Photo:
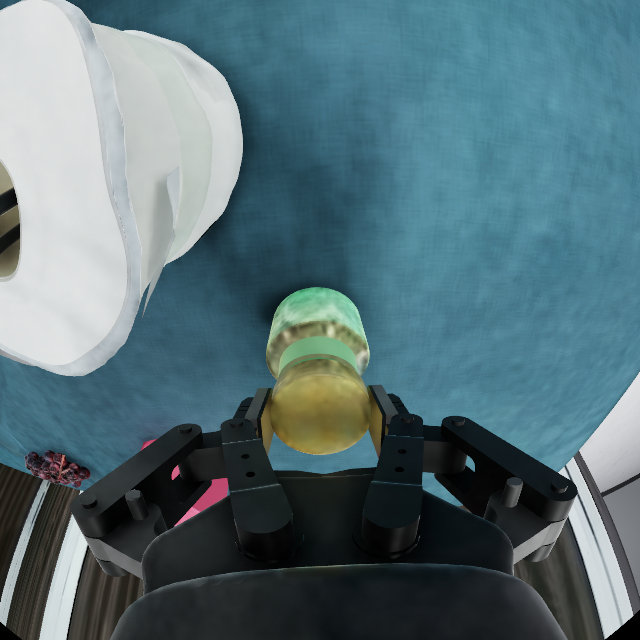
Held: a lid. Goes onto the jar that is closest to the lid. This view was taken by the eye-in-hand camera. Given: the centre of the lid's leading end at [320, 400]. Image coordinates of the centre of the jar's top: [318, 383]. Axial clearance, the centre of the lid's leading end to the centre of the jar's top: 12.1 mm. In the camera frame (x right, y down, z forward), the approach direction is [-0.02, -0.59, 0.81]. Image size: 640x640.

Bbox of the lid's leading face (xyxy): [272, 358, 367, 436]
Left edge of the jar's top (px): [277, 384]
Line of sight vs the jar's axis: 47.2°
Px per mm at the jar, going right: 1.9
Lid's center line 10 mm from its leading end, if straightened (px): [320, 416]
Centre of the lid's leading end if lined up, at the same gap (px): [318, 401]
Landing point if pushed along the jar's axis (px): [319, 382]
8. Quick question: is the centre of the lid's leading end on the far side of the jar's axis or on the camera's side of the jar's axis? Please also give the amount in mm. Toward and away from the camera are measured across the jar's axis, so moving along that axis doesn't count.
1 mm to the camera's side
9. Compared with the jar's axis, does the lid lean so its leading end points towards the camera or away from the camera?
Away
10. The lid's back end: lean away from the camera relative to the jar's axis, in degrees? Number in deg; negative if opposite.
-14.9
